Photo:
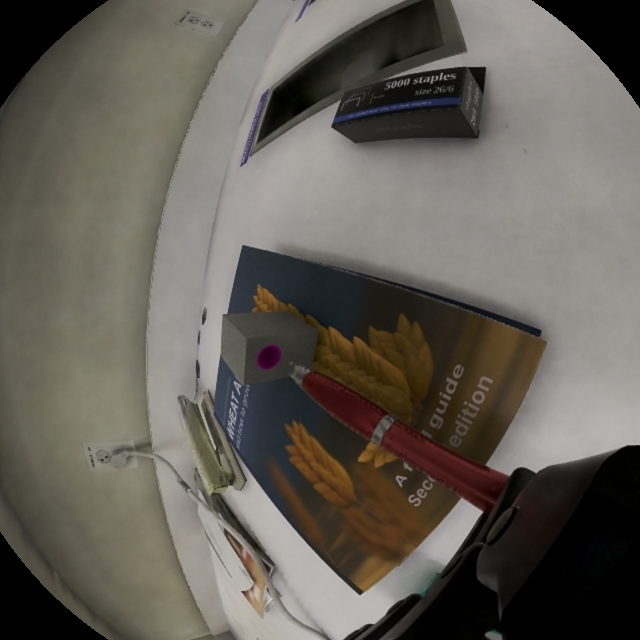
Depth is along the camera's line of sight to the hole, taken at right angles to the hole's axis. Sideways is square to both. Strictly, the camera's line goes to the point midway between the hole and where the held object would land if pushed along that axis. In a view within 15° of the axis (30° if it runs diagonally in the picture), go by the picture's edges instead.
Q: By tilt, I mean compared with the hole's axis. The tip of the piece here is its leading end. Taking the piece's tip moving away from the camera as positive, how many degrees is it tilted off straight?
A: -1.9°
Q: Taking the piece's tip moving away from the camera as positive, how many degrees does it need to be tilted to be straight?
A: 1.9°
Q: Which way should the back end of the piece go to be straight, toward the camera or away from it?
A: Toward the camera, by 1.9°.
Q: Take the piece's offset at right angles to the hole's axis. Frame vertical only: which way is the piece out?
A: Toward the top
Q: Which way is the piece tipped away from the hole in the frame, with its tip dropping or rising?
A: dropping
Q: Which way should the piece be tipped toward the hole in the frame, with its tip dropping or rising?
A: rising
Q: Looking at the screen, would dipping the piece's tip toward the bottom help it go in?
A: No
